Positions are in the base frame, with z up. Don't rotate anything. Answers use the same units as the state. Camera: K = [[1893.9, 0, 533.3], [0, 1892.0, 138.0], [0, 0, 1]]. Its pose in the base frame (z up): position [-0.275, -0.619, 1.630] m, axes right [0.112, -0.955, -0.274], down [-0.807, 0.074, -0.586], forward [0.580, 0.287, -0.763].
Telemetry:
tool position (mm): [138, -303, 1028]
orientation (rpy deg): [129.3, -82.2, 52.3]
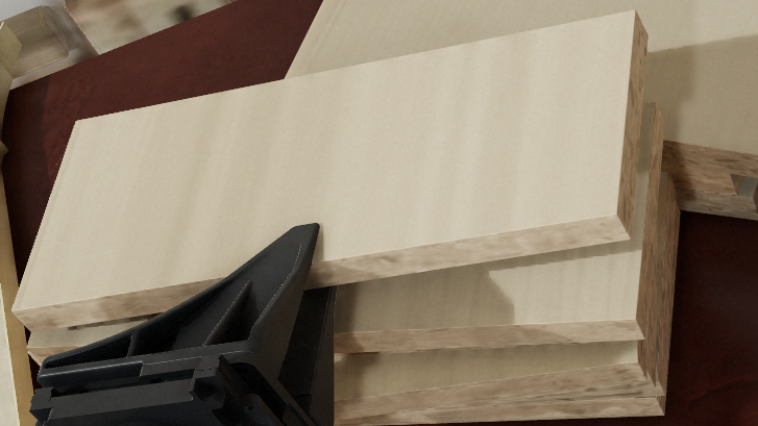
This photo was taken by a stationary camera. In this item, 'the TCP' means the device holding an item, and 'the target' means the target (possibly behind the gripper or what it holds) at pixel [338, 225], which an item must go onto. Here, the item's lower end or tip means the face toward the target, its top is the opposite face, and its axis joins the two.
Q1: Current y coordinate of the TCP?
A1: -303 mm
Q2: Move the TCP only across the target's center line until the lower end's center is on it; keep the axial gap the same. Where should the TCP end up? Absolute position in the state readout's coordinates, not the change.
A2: [131, -298, 1028]
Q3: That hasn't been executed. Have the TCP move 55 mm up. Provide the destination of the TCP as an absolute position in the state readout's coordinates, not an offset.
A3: [138, -303, 1083]
